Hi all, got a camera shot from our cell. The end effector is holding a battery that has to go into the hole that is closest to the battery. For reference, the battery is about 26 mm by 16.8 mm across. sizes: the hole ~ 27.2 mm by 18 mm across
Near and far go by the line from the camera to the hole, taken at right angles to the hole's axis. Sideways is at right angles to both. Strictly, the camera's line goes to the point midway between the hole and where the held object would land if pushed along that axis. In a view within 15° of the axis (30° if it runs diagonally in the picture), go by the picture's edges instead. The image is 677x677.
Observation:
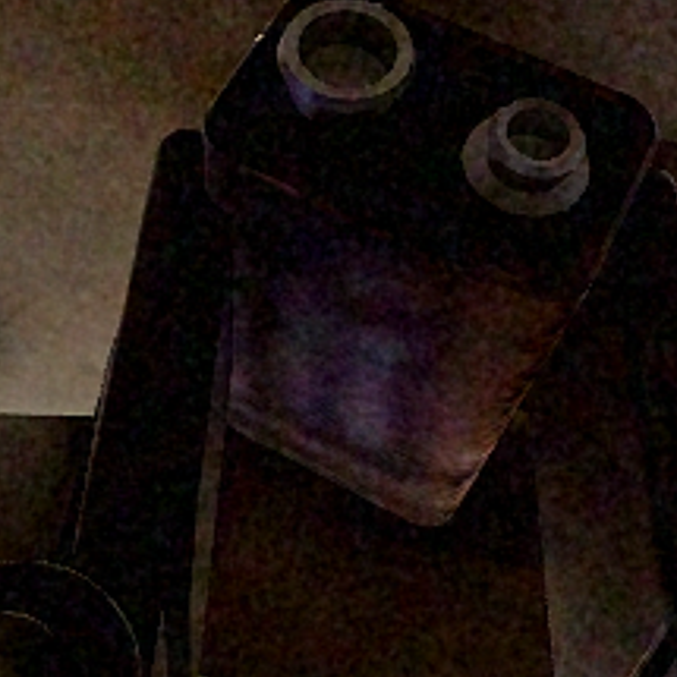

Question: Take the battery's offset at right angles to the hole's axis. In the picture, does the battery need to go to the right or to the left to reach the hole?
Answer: It needs to go to the right.
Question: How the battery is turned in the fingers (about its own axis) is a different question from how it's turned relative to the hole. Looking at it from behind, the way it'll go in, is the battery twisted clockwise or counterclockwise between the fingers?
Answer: clockwise
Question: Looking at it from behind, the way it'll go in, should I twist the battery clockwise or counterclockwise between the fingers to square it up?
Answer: counterclockwise
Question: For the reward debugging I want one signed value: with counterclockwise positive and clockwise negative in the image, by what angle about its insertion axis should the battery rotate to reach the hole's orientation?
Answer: 15°
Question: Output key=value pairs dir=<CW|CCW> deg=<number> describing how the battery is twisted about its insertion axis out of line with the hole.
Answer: dir=CW deg=15
